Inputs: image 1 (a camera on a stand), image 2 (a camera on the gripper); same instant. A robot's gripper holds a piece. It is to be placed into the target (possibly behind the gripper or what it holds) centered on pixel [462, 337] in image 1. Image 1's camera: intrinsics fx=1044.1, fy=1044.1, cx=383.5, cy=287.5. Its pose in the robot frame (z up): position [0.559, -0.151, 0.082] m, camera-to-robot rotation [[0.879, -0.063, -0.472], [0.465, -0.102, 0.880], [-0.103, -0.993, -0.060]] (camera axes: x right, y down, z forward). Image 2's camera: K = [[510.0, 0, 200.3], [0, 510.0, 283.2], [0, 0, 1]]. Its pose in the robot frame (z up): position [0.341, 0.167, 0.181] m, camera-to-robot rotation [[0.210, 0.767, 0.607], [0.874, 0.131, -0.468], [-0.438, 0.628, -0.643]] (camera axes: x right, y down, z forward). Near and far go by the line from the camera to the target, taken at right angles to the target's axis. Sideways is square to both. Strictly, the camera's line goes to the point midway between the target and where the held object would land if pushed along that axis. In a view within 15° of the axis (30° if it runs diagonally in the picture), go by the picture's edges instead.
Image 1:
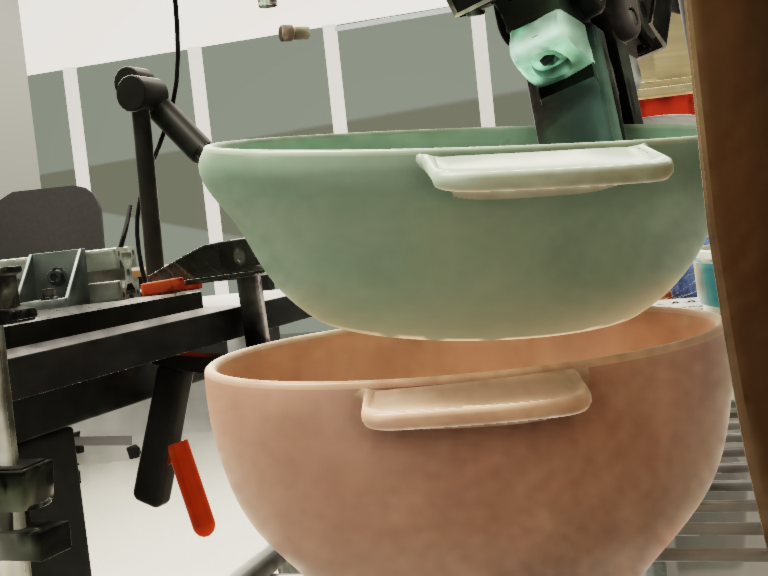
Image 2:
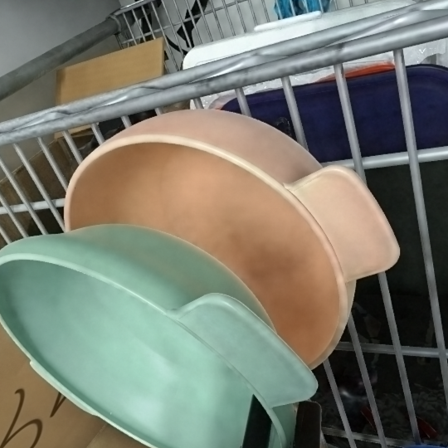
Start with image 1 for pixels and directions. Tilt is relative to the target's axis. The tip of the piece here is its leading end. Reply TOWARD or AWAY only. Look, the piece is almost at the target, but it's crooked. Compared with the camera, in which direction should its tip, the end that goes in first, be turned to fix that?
TOWARD

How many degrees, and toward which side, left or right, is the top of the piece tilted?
4 degrees, right

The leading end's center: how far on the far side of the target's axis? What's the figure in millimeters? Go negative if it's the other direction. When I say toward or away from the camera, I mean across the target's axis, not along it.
-4.3

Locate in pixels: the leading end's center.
(475, 303)

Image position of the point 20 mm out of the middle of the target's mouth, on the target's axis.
(453, 252)

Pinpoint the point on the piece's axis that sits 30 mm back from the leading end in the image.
(472, 171)

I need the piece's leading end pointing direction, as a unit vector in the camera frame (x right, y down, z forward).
[0.03, 0.98, 0.18]

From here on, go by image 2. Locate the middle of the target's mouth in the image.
(192, 280)

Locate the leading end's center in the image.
(180, 302)

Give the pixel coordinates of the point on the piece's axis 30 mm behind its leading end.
(138, 363)

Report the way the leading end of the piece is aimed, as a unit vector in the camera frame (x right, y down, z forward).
[0.47, -0.70, 0.53]

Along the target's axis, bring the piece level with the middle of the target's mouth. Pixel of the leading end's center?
(189, 289)

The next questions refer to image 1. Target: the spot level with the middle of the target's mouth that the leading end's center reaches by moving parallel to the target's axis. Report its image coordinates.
(478, 338)
